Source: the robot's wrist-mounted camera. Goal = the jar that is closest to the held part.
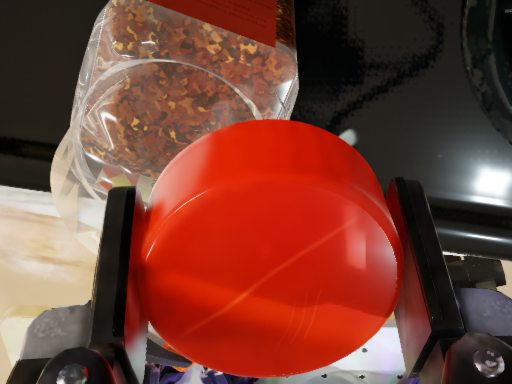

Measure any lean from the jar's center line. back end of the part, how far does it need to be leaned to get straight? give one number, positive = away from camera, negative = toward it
+2°
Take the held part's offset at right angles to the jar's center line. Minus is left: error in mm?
26.5 mm
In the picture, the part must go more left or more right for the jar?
More left
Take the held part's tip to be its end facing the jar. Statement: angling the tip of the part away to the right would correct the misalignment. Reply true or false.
true
